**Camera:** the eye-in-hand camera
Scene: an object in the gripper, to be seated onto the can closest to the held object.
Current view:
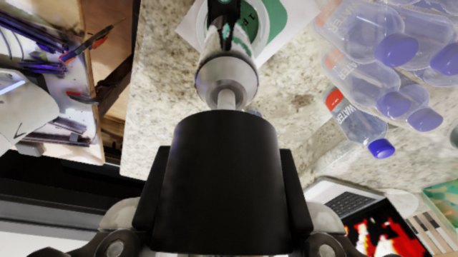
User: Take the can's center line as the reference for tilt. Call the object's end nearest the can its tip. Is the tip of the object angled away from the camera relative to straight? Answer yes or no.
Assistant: no
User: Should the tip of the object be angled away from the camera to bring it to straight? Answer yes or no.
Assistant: yes
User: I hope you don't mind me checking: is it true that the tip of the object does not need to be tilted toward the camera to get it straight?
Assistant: Yes
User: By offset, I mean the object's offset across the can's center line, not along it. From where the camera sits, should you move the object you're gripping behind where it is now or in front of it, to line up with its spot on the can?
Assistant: Behind
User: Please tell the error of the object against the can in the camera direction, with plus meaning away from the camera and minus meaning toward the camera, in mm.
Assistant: -4.5 mm
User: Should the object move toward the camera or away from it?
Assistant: away
